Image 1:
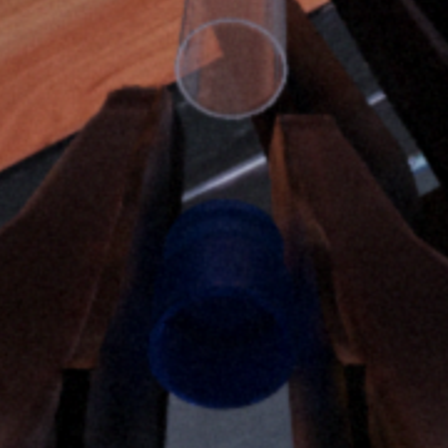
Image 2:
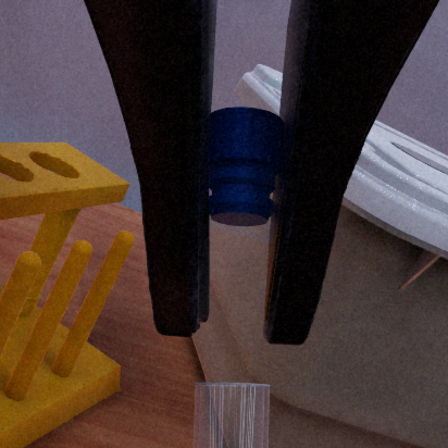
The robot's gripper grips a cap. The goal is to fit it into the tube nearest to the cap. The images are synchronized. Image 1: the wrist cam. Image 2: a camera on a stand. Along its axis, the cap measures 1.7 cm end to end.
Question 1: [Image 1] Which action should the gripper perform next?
Move the cap 5 mm nearer to the camera. Then slide it straight in.
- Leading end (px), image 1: (224, 240)
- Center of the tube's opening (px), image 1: (230, 69)
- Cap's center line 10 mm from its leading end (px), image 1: (223, 303)
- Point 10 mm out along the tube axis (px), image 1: (227, 113)
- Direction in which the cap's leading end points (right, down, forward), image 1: [-0.03, -0.48, 0.88]
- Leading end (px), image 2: (239, 219)
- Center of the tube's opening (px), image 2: (232, 383)
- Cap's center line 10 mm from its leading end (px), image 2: (242, 160)
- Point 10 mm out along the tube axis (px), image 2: (234, 322)
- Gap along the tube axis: 26 mm
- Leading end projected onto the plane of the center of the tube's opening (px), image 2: (234, 382)
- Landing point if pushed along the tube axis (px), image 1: (232, 109)
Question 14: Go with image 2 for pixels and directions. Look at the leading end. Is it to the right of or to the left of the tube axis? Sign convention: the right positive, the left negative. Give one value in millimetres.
0
